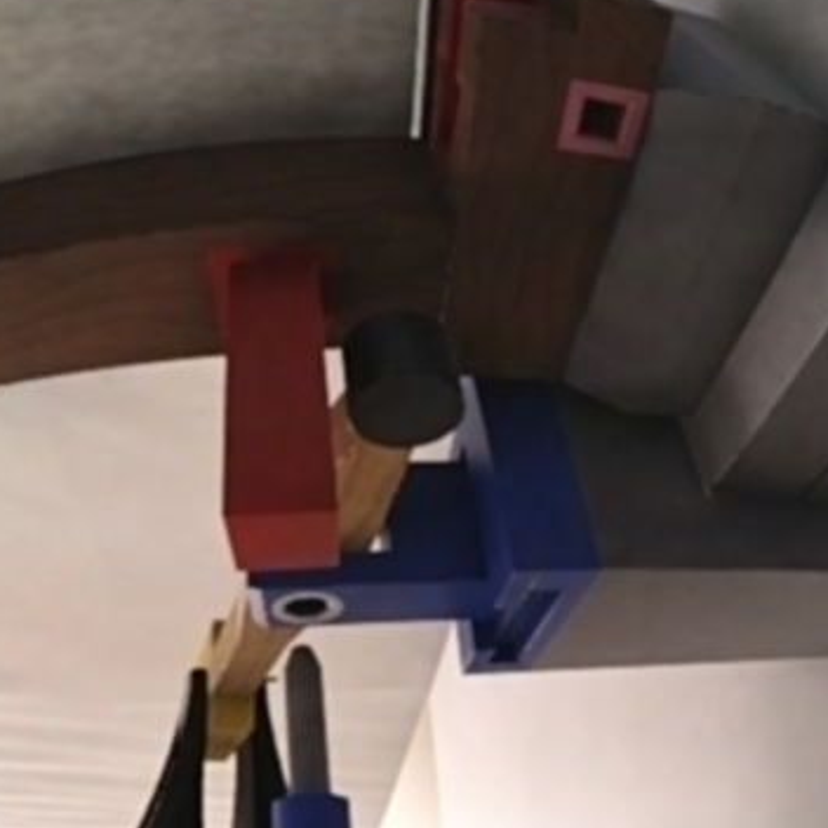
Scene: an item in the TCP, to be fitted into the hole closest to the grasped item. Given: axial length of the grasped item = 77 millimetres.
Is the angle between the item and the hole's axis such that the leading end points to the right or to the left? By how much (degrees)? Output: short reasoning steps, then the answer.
Leading end at (301, 648)
30 mm back along its center line: (309, 783)
If it were straight, that would be at (309, 791)
The difference has a component of 1.2 px to the right
At about 5.22 px/mm, that's 1.2 / 5.22 = 0.2 mm
Its rear end leans asin(0.2 / 30) = 0° that way
Answer: 0 degrees
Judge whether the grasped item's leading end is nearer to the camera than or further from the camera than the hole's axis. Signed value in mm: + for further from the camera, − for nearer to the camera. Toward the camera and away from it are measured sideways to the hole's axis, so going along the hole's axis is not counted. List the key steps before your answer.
Leading end at (301, 648), hole at (307, 608)
Gap along the axis ≈ 8.0 mm
Pushed straight in, it lands at (299, 613)
Its miss has a component of 5.1 px further from the camera
Scale that way ≈ 1.99 px/mm
Offset = 5.1 / 1.99 = 2.6 mm
Answer: 2.6
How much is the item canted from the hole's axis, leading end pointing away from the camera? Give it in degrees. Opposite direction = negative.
11
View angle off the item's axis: 57 degrees
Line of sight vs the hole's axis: 65 degrees
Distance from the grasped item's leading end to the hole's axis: 3.1 mm
